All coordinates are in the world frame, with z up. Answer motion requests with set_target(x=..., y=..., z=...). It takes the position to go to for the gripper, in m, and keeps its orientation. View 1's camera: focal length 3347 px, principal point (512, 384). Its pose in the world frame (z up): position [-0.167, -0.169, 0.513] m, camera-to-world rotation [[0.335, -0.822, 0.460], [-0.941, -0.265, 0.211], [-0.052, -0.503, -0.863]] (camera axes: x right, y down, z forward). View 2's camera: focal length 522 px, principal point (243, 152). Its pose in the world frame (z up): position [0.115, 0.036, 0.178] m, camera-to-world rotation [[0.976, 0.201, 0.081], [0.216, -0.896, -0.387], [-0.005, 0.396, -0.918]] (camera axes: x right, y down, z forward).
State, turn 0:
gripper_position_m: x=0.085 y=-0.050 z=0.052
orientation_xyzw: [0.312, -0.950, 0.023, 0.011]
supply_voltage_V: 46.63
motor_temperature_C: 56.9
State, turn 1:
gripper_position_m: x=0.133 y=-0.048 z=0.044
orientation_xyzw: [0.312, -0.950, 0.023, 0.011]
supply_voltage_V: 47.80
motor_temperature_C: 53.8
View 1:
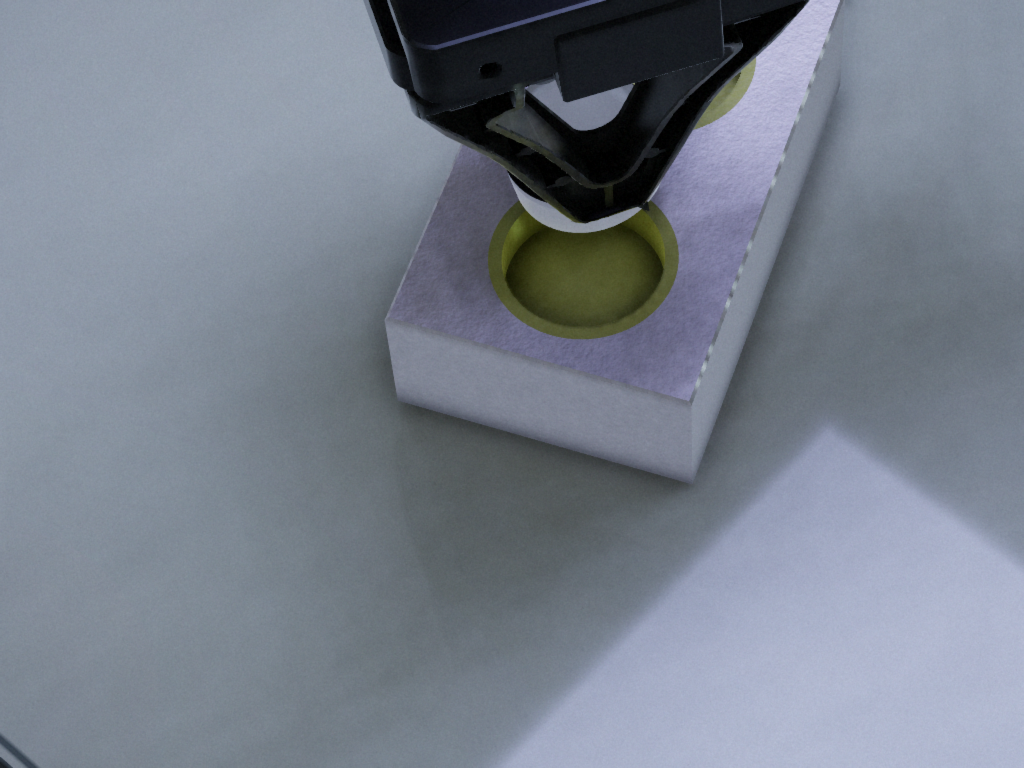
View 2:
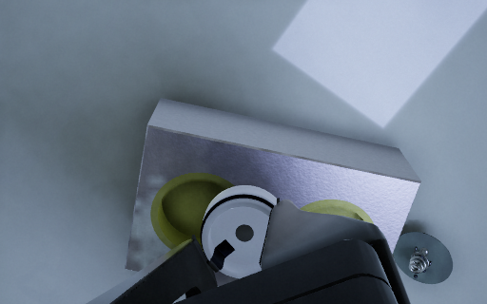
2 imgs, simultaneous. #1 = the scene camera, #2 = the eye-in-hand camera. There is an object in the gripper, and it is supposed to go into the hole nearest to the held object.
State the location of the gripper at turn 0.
x=0.085 y=-0.050 z=0.052

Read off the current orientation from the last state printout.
[0.312, -0.950, 0.023, 0.011]

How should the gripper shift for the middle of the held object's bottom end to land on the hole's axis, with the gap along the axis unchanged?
set_target(x=0.118, y=-0.052, z=0.044)
